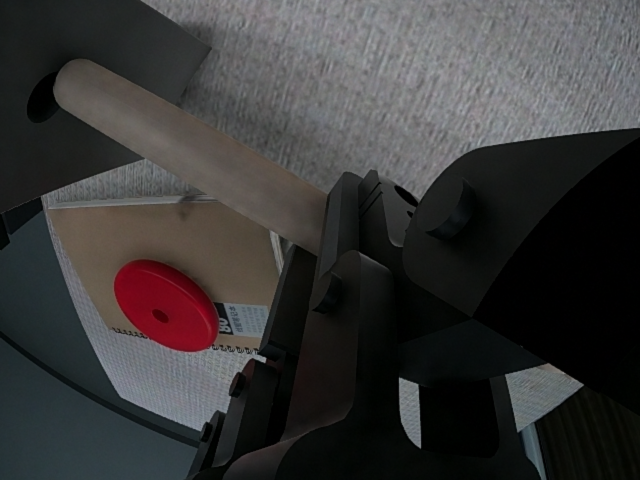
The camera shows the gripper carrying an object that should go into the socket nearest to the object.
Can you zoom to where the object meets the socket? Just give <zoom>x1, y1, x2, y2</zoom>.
<zoom>0, 0, 210, 210</zoom>
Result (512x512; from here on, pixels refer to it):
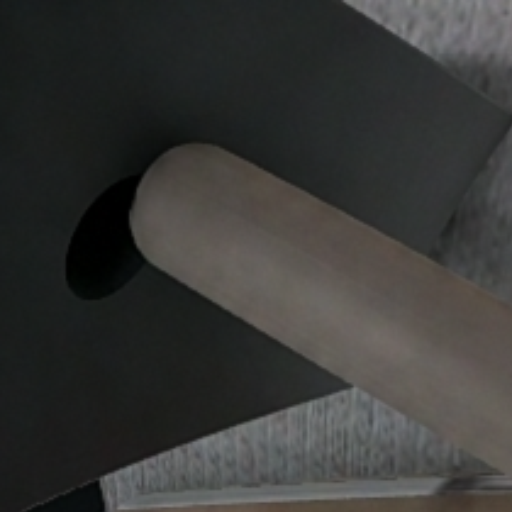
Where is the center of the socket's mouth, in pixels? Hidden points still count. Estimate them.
(117, 238)
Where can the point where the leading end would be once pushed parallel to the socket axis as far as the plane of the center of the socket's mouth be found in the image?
(154, 186)
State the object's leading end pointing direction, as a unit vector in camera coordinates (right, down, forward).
[-0.85, -0.47, -0.22]
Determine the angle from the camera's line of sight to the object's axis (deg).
48.9°
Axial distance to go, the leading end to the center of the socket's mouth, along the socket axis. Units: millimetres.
1.6 mm
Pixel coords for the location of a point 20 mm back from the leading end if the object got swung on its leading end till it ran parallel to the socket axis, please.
(268, 268)
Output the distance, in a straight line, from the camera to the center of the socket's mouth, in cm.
10.4 cm
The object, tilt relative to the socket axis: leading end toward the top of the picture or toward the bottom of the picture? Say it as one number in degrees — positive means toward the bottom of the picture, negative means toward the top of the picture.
+5.5
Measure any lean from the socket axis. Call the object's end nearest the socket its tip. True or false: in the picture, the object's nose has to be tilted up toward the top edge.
True
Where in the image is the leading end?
(161, 192)
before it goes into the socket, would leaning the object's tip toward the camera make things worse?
no
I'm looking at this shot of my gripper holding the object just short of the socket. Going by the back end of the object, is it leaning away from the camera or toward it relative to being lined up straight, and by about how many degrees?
Toward the camera, 1.6°
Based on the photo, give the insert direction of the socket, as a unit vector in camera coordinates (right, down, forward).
[-0.80, -0.55, -0.24]
